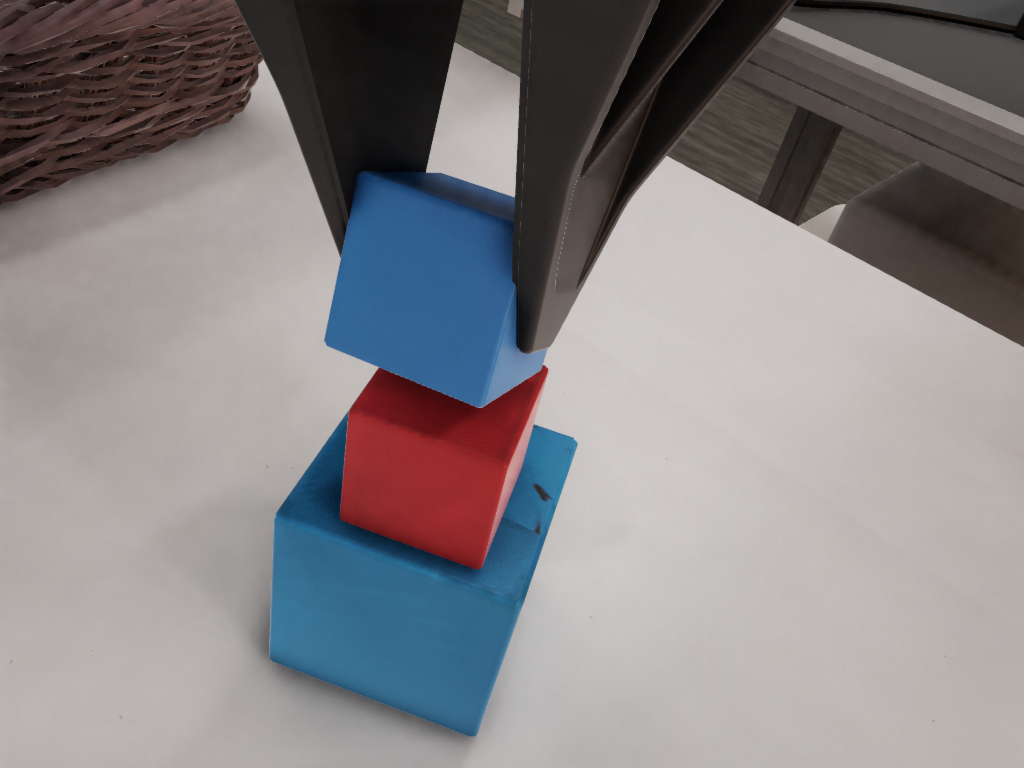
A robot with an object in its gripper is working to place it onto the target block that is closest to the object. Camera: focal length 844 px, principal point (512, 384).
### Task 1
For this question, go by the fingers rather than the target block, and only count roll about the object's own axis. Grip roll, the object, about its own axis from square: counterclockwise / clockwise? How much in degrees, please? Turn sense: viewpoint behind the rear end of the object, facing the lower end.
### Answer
counterclockwise, 1.4 degrees

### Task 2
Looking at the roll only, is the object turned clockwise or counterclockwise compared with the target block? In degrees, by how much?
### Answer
clockwise, 9.8 degrees

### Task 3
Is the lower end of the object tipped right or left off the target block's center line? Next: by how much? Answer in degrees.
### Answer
left, 3.6 degrees

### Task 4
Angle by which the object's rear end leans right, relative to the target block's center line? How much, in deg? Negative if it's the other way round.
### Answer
3.6

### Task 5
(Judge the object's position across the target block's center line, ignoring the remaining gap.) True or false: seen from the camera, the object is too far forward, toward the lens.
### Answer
True

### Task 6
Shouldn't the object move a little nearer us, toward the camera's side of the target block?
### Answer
No

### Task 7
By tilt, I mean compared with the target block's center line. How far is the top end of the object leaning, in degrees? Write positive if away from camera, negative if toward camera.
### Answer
+20.0°

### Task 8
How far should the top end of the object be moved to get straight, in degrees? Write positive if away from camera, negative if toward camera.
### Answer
-20.0°

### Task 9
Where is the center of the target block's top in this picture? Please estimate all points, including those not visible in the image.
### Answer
(455, 386)

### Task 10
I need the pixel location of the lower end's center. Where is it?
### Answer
(438, 359)

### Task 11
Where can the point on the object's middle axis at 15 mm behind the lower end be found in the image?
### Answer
(459, 277)

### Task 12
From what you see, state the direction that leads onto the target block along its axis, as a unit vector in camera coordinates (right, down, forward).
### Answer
[-0.20, 0.75, 0.63]

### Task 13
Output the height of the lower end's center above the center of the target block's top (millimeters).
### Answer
6.0 mm

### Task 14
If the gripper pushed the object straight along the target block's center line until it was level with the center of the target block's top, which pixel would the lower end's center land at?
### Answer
(433, 385)
